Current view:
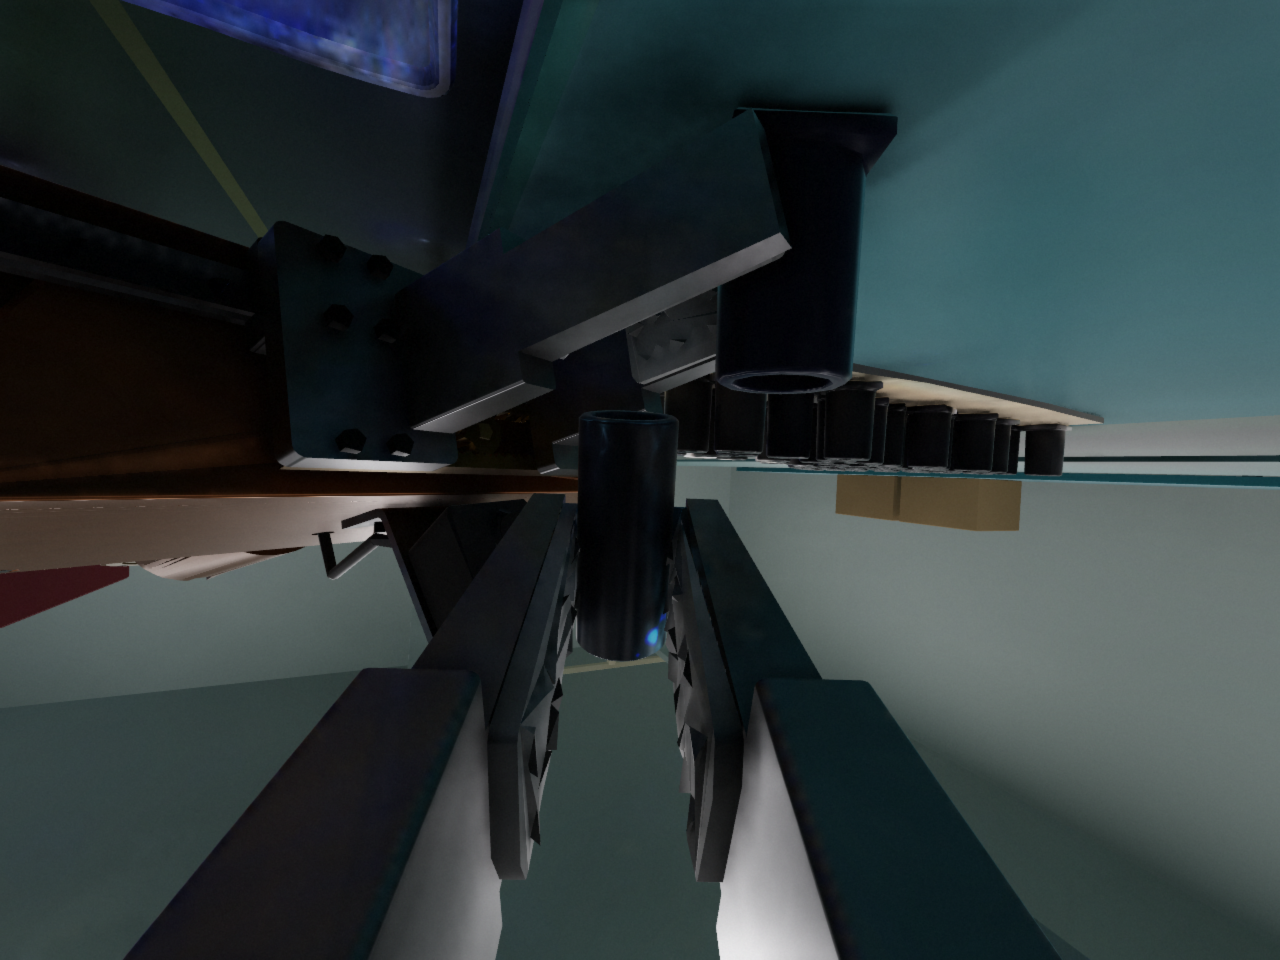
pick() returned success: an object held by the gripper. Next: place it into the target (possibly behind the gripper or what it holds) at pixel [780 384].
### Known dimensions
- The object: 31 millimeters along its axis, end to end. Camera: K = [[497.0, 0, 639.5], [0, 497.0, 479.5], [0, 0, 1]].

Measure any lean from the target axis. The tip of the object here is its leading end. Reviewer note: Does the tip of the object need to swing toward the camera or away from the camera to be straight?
The tip needs to swing 12° away from the camera.

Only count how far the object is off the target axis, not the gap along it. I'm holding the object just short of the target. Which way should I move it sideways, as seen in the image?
Right.

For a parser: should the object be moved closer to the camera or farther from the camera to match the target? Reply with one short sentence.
It should be moved farther from the camera.

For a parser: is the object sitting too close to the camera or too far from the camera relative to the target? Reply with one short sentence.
It is too close to the camera.

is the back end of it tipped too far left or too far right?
left

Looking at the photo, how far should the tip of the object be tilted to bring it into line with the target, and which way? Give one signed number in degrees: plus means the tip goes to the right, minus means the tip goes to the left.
-2°

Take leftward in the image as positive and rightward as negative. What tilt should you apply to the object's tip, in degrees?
2°
